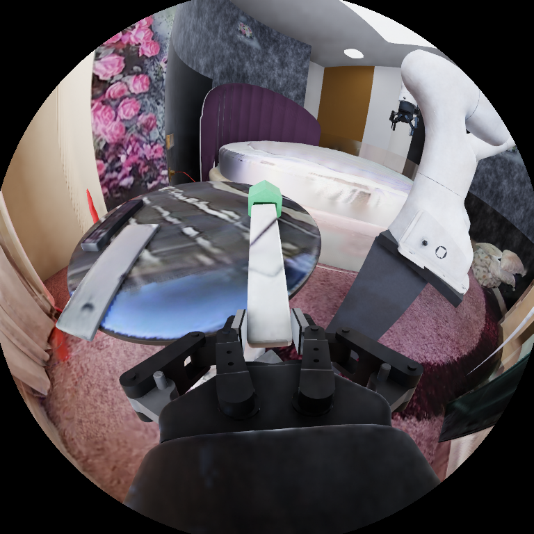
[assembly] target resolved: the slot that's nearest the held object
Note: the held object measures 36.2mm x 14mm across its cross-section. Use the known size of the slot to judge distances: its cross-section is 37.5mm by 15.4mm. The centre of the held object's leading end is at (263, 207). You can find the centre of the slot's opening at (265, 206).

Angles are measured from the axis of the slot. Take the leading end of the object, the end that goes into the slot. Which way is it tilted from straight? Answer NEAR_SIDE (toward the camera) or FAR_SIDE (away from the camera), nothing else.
NEAR_SIDE

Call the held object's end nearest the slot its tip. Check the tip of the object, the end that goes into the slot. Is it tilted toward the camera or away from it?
Toward the camera

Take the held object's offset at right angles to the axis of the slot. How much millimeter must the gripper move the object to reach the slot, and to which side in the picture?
2.4 mm to the right

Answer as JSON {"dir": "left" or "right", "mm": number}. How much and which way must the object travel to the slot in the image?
{"dir": "right", "mm": 2.4}

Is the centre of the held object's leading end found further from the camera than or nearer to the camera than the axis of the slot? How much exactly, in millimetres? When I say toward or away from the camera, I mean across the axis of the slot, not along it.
nearer, 0.1 mm

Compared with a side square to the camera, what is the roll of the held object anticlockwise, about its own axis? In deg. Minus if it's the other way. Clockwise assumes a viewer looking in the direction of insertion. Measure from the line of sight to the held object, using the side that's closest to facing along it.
1.2

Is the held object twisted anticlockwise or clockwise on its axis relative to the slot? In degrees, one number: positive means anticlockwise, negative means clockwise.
5.7
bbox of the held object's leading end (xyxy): [252, 203, 274, 211]
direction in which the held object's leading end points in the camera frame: [-0.04, -0.73, 0.68]
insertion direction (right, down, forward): [-0.04, -0.66, 0.75]

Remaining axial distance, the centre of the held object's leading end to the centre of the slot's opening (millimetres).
Hard to tell from this far: probably 0 to 25 mm. A closer look would settle it.
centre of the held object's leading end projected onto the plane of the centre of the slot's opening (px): (263, 206)
